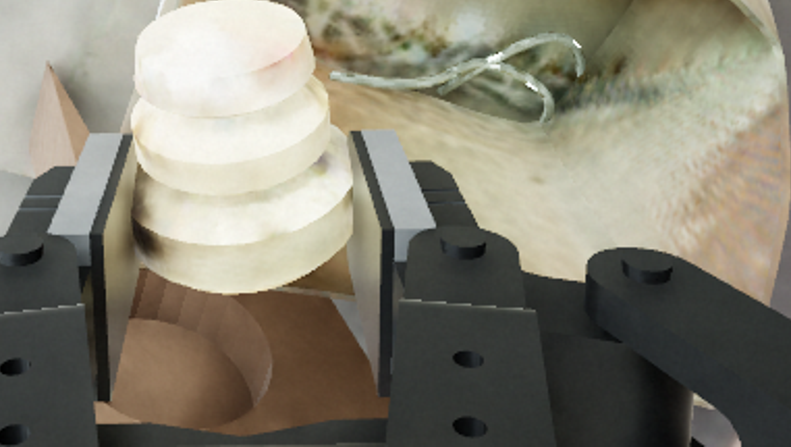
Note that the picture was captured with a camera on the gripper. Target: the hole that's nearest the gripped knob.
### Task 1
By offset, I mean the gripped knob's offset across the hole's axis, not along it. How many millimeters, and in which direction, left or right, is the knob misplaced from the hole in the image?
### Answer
6.6 mm, right
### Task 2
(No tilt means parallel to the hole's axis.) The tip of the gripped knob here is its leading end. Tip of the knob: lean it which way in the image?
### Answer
Left
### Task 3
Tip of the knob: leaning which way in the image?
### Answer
Right
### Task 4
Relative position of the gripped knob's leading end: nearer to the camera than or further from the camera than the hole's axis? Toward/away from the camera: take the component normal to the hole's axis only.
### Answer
nearer
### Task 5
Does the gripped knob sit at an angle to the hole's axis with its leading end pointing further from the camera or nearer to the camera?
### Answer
further
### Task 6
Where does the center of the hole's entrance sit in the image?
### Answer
(170, 343)
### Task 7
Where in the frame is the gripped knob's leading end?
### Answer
(245, 233)
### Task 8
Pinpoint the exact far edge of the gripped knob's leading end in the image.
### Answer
(260, 175)
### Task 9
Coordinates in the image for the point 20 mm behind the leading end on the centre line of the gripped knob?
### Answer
(231, 123)
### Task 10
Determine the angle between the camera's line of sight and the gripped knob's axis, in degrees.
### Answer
52
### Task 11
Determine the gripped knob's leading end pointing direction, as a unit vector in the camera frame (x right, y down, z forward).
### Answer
[0.10, 0.90, 0.42]
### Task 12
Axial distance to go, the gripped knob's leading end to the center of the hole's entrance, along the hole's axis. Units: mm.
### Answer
44.8 mm
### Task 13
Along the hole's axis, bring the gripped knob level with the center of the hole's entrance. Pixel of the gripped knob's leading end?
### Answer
(178, 436)
